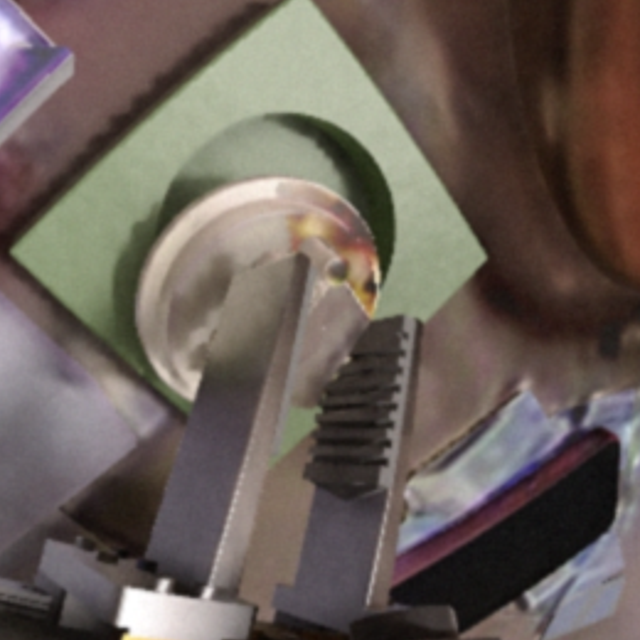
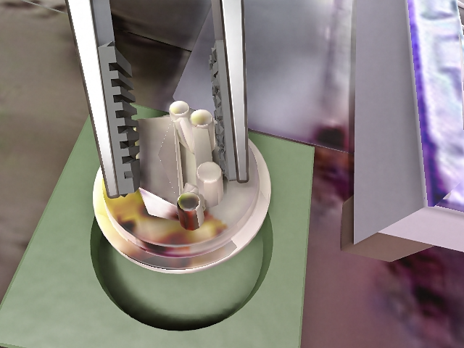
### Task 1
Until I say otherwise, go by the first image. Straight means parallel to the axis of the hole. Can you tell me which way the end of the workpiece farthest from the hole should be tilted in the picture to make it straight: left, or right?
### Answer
Left
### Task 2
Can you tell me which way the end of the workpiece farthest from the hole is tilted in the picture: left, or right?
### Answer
Right
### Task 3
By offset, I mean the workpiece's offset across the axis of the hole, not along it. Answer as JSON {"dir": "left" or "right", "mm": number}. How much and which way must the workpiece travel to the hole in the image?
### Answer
{"dir": "right", "mm": 8.6}
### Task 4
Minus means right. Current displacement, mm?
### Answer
8.6 mm
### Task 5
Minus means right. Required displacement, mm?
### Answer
-8.6 mm
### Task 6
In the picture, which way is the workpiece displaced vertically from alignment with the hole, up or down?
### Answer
Down
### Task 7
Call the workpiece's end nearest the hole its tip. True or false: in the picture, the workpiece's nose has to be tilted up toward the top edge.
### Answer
False
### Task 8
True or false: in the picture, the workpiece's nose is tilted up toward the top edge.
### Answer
True
